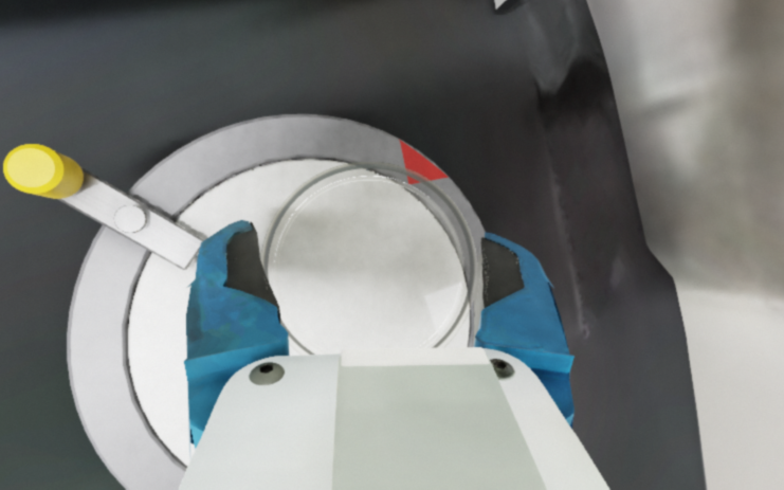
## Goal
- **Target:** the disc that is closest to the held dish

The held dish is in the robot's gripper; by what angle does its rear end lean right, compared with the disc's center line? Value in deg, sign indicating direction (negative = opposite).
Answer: -15
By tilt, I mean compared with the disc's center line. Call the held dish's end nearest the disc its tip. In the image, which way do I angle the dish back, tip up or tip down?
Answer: Tip up
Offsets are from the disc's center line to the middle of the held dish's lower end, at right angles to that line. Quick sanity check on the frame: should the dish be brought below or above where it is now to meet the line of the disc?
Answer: Below
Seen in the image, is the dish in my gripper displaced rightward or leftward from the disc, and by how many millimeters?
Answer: Rightward, 19 mm
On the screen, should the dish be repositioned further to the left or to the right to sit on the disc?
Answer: It should be repositioned further to the left.
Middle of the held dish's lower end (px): [370, 267]
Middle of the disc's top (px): [321, 327]
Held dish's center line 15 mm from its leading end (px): [370, 263]
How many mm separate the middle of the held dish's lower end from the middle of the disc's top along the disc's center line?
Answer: Can't tell exactly when looking along the axis: roughly 17 to 41 mm. A side view would settle it.
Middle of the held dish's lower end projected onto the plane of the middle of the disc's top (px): [357, 264]
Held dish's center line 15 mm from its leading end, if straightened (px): [379, 269]
